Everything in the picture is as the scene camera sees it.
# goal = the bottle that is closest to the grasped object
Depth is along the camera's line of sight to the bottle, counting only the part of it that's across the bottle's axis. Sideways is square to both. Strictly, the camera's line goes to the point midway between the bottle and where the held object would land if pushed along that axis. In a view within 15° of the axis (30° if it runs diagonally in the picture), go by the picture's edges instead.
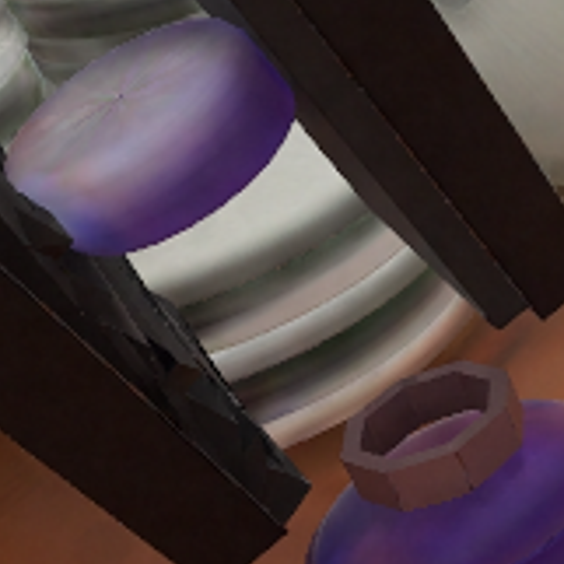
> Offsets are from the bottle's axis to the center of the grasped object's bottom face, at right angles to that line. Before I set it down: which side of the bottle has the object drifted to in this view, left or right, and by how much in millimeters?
Left, 7.1 millimeters
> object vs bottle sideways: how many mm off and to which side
7.1 mm, left
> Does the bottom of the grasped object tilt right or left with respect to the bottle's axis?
Right
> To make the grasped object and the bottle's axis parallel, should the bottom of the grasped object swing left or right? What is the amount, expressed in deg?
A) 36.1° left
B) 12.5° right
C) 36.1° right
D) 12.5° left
D
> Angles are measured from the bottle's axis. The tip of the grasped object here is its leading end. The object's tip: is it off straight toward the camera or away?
Away, by 8.8°.
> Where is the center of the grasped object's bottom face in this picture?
(186, 169)
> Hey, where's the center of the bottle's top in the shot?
(426, 413)
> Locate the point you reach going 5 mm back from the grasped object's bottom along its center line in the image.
(140, 119)
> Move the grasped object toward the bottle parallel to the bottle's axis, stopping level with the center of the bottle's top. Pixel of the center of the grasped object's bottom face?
(325, 432)
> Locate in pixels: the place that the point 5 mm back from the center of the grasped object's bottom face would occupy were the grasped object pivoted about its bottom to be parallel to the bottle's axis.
(154, 107)
